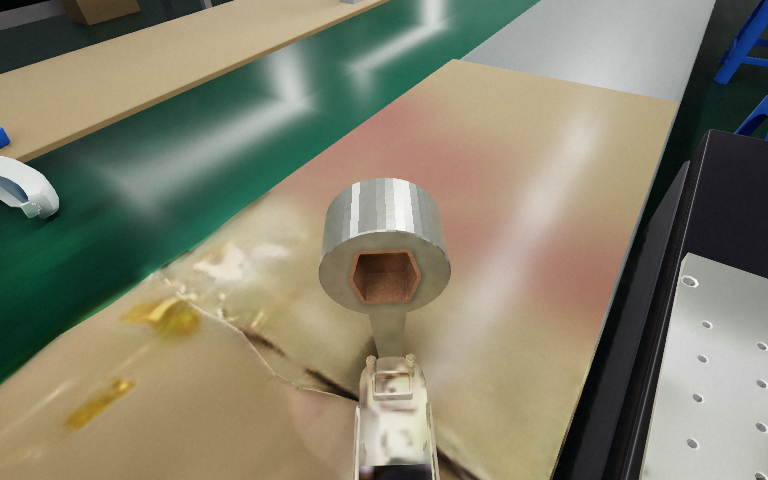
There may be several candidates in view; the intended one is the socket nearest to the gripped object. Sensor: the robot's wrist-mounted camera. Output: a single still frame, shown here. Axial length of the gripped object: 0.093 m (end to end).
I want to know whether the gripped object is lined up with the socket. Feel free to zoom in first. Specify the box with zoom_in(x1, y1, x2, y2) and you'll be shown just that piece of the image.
zoom_in(220, 160, 540, 480)
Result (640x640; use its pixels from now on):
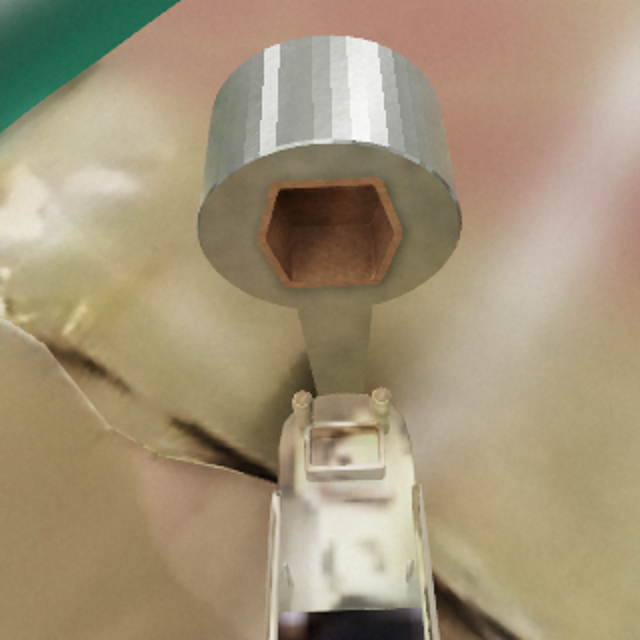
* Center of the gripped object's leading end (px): (343, 394)
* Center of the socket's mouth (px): (329, 236)
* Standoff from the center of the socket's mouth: 27.5 mm
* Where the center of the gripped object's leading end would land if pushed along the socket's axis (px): (339, 293)
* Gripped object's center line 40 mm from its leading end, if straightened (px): (350, 590)
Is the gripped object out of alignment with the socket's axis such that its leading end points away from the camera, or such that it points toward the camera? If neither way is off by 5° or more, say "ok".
ok
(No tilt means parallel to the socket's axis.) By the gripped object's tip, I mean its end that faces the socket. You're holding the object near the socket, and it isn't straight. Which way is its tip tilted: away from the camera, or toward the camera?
toward
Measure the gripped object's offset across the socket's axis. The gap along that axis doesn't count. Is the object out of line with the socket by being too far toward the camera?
No
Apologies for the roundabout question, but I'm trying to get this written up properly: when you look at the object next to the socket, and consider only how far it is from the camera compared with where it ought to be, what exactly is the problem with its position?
It's too far from the camera
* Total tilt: 2°
